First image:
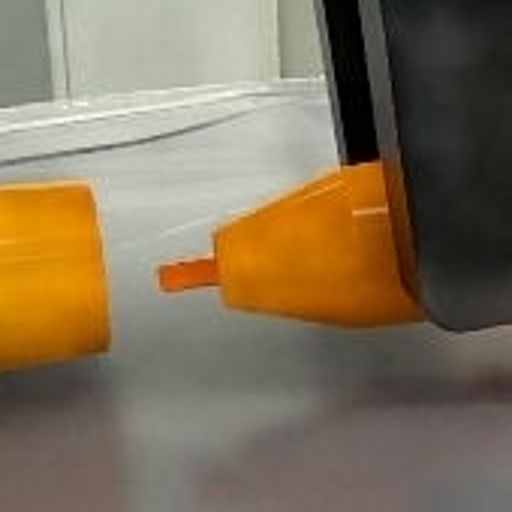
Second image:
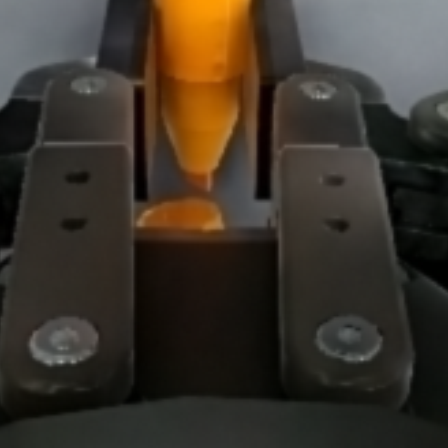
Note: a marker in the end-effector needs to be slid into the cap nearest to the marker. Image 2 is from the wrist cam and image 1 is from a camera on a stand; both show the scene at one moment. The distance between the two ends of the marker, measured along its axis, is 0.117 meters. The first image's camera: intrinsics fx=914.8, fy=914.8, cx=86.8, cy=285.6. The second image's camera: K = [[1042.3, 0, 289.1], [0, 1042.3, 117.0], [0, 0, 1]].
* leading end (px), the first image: [160, 279]
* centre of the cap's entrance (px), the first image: [98, 266]
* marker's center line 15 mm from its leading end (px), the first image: [334, 251]
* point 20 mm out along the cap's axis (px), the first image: [308, 240]
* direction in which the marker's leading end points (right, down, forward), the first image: [-0.98, 0.15, 0.15]
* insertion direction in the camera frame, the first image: [-0.99, 0.12, -0.06]
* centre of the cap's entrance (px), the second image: [178, 217]
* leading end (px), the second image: [201, 188]
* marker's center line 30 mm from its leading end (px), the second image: [205, 44]
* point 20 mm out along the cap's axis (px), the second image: [158, 122]
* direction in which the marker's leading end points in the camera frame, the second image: [-0.06, 0.89, 0.44]
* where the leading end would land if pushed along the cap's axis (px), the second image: [205, 211]
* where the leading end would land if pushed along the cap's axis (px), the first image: [104, 285]

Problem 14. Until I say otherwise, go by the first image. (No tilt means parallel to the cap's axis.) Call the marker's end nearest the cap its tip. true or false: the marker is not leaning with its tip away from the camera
false

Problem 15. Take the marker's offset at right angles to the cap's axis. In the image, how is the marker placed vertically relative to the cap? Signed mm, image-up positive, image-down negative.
-1.8 mm

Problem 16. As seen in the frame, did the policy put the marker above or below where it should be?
Below

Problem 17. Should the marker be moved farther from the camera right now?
Yes

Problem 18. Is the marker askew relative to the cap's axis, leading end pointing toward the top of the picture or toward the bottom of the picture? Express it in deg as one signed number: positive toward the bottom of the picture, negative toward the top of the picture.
1.9

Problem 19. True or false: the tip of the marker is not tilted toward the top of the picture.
True

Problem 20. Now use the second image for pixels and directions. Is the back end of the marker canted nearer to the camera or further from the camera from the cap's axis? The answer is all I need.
nearer

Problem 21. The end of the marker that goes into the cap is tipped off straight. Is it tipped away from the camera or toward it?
away
